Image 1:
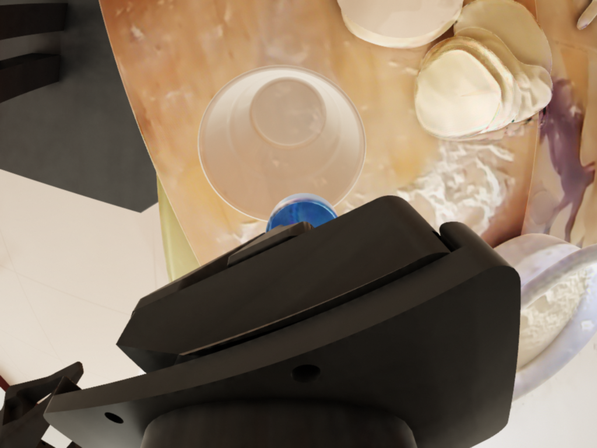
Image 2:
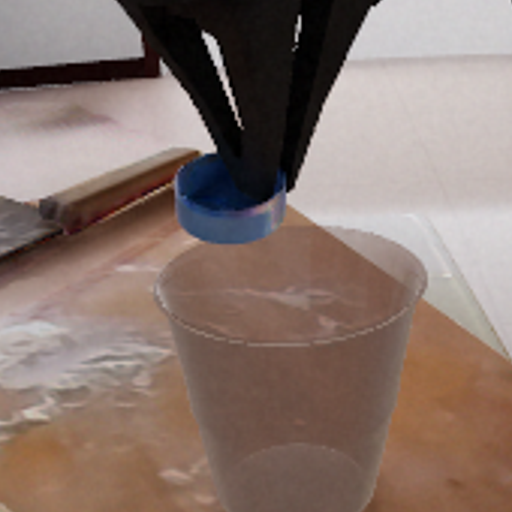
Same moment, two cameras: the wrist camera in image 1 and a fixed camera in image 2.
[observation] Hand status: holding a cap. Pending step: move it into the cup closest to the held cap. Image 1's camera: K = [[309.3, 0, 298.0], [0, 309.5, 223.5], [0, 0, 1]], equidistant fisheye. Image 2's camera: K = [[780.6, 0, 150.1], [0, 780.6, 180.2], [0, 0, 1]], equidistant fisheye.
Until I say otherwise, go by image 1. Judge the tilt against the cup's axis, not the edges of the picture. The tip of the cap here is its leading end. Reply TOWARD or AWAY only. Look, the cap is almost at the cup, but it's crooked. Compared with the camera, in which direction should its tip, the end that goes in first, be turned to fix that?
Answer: TOWARD

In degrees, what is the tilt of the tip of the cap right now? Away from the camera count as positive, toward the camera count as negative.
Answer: +15.8°

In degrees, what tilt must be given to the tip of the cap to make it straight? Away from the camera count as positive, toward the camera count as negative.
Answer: -15.8°

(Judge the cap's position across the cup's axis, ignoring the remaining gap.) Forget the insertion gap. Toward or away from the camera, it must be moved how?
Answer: Toward the camera

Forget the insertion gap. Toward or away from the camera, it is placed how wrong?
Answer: Too far away from the camera

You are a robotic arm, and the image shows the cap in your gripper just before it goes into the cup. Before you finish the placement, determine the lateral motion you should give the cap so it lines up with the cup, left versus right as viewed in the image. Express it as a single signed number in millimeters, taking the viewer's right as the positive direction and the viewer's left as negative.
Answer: -12.6 mm

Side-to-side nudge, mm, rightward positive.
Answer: -12.6 mm

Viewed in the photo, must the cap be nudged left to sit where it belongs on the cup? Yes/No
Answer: Yes
